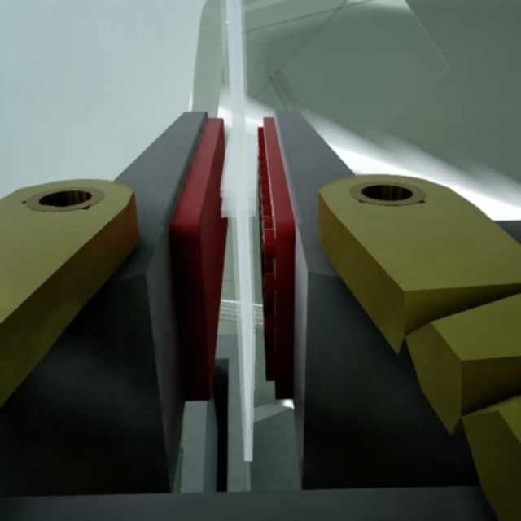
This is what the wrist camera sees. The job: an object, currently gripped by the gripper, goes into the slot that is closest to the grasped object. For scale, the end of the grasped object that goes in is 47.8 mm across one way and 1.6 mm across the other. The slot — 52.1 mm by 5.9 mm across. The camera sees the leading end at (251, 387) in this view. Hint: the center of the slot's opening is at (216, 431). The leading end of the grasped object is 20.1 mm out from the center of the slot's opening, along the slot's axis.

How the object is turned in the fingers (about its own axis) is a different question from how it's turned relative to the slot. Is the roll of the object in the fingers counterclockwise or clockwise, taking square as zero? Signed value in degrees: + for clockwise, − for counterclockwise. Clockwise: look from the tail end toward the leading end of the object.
1
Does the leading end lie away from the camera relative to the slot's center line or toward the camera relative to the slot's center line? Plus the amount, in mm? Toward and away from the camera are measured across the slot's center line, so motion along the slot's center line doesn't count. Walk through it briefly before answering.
Leading end at (251, 387), slot at (216, 431)
Gap along the axis ≈ 20.1 mm
Pushed straight in, it lands at (254, 438)
Its miss has a component of 10.7 px toward the camera
Scale that way ≈ 3.23 px/mm
Offset = 10.7 / 3.23 = 3.3 mm
Answer: Toward, 3.3 mm
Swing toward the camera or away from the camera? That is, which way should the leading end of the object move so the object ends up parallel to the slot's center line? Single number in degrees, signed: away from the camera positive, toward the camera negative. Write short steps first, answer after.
If it were straight, the object would be seen about 40° from end-on
It's seen about 51° from end-on
Its tail end leans 51 - 40 = 11° away from the camera, so its leading end points toward the camera
Answer: 11
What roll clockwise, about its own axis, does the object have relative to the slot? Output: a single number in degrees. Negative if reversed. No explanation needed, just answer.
2
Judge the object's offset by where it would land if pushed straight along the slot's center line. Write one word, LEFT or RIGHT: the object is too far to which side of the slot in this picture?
RIGHT
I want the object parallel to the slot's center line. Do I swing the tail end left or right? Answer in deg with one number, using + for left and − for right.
1
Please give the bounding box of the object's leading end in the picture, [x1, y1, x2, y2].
[244, 332, 255, 464]
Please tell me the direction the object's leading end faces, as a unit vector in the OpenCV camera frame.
[0.03, 0.90, 0.44]
